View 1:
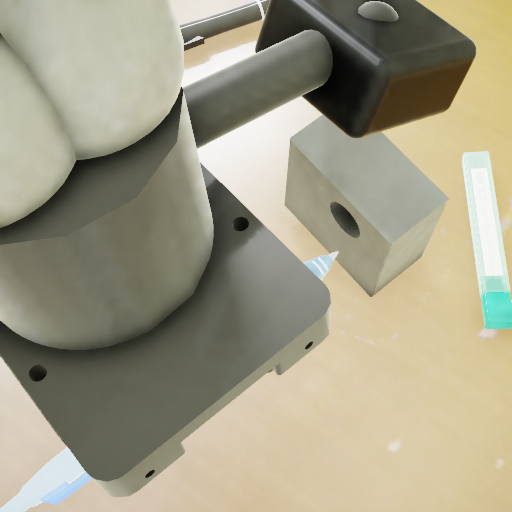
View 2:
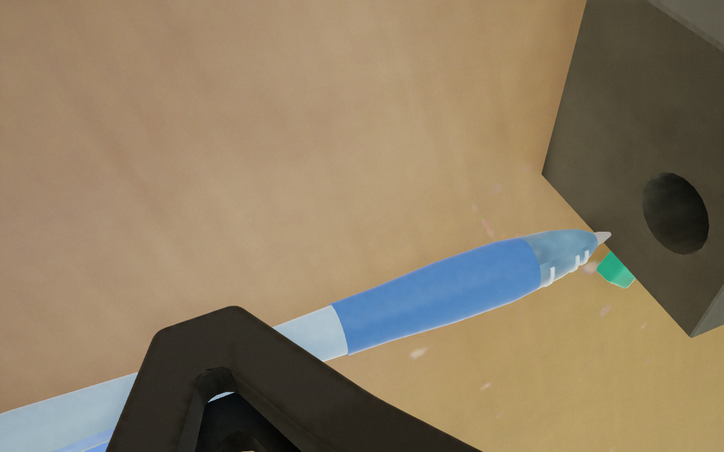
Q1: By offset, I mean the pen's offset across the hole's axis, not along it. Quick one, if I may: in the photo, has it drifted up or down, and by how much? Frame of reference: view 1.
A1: Down, 7.5 mm
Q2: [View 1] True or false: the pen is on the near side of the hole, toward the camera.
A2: False
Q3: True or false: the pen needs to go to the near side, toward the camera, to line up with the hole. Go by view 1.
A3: True
